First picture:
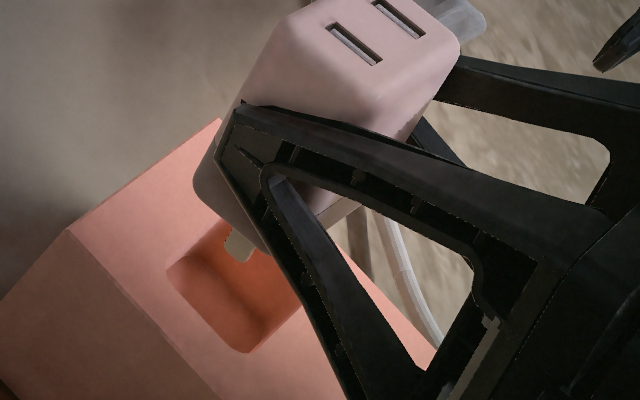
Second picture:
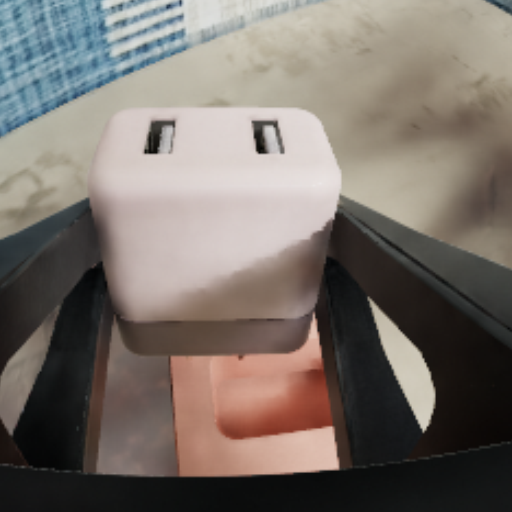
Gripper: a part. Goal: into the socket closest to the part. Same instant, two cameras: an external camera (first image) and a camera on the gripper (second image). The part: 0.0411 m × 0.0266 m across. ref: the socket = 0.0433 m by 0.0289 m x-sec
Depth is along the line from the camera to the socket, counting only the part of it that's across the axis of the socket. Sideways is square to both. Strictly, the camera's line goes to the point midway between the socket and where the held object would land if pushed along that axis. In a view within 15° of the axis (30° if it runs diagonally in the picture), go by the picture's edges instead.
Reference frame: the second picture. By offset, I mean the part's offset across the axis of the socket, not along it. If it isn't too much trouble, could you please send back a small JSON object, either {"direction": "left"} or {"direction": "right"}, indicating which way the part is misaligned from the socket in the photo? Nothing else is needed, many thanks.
{"direction": "left"}
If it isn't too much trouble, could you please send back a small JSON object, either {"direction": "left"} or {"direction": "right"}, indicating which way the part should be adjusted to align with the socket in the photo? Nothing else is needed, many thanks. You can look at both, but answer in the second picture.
{"direction": "right"}
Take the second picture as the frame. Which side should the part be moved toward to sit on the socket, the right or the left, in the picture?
right
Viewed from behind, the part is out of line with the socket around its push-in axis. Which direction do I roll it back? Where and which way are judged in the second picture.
Counterclockwise
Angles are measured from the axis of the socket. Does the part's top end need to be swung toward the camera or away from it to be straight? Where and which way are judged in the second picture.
The top end needs to be swung toward the camera.
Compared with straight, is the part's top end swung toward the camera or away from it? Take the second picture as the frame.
The top end is swung away from the camera.
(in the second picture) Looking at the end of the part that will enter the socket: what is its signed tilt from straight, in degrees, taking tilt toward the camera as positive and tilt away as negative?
12°
